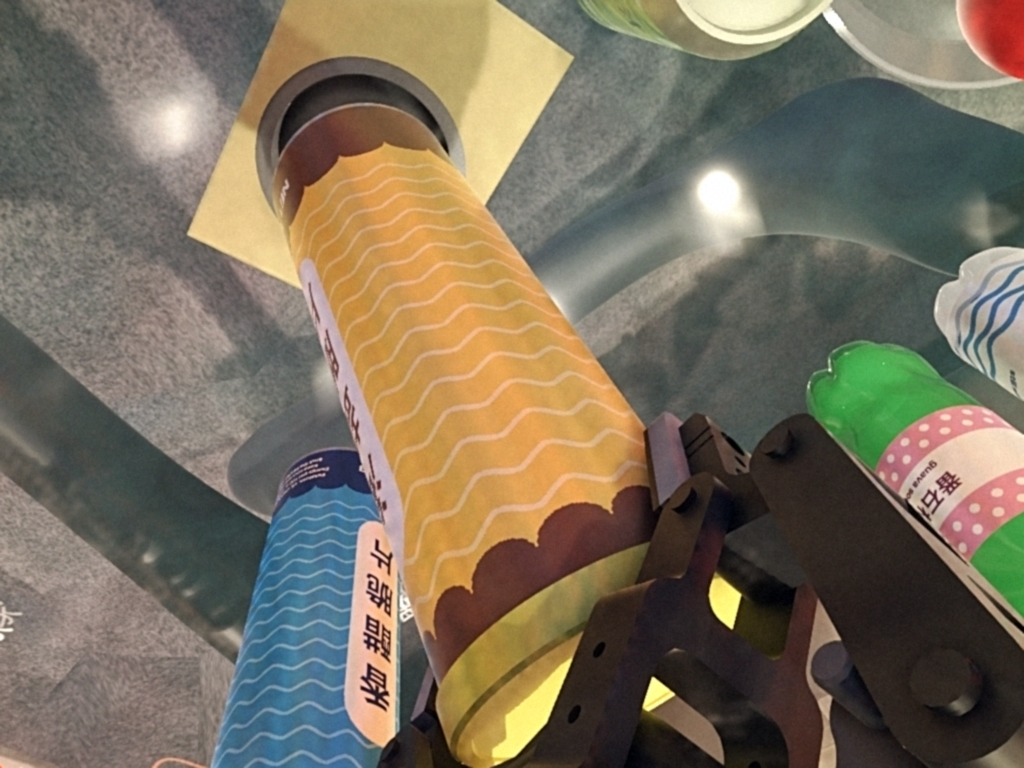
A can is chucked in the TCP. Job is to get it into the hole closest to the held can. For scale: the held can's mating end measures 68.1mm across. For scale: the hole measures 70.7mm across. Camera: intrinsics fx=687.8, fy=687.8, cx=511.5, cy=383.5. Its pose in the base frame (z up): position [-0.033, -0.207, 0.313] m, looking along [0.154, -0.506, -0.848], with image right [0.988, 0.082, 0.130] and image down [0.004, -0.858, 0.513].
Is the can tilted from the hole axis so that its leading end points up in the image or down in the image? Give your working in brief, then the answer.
Leading end at (364, 189)
50 mm back along its center line: (401, 262)
If it were straight, that would be at (355, 232)
The difference has a component of 35.8 px down in the image
At about 2.92 px/mm, that's 35.8 / 2.92 = 12.3 mm
Its rear end leans asin(12.3 / 50) = 14° that way, so its leading end points up in the image
=> up
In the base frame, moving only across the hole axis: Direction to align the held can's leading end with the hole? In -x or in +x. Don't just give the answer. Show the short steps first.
Move right ≈ -0.9 mm, along [1.00, 0.08, 0.00]
Move down in the image ≈ -3.6 mm, along [0.08, -1.00, 0.00]
x: -0.9 × 1.0 + -3.6 × 0.08 = -1.2 mm
=> -x
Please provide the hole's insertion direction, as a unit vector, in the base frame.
[0.00, 0.00, -1.00]
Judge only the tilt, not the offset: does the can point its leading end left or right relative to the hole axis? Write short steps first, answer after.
Leading end at (364, 189)
50 mm back along its center line: (401, 262)
If it were straight, that would be at (355, 232)
The difference has a component of 41.9 px right
At about 3.08 px/mm, that's 41.9 / 3.08 = 13.6 mm
Its rear end leans asin(13.6 / 50) = 16° that way, so its leading end points left
=> left
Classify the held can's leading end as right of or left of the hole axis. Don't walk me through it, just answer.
right
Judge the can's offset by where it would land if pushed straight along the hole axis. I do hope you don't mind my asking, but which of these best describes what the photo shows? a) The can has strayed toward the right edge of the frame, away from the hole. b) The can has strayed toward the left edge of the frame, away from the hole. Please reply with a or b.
a
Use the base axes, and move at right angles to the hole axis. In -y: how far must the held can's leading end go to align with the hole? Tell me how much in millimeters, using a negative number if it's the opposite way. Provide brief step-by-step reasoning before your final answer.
Move right ≈ -0.9 mm, along [1.00, 0.08, 0.00]
Move down in the image ≈ -3.6 mm, along [0.08, -1.00, 0.00]
y: -0.9 × 0.08 + -3.6 × -1.0 = 3.5 mm
=> -3.5
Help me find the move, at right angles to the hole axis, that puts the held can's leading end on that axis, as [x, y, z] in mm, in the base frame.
[-1.2, 3.5, 0.0]
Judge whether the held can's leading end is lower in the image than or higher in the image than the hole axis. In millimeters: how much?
lower, 3.6 mm
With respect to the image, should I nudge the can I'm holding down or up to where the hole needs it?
up
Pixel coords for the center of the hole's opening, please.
(363, 169)
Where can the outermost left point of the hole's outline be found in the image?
(272, 172)
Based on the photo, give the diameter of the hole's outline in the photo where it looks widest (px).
187 px
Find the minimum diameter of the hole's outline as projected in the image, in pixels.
171 px
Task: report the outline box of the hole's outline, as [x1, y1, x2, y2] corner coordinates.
[271, 74, 451, 252]
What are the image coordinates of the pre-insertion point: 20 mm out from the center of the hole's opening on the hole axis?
(360, 182)
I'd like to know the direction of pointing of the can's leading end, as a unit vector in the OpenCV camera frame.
[-0.39, -0.67, 0.63]
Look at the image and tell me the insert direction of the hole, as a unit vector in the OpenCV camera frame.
[-0.13, -0.51, 0.85]
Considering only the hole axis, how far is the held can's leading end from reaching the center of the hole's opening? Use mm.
Hard to tell from nearly end-on: probably 0 to 25 mm. A look from the side would settle it.
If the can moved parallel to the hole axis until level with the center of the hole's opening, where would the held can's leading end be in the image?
(366, 178)
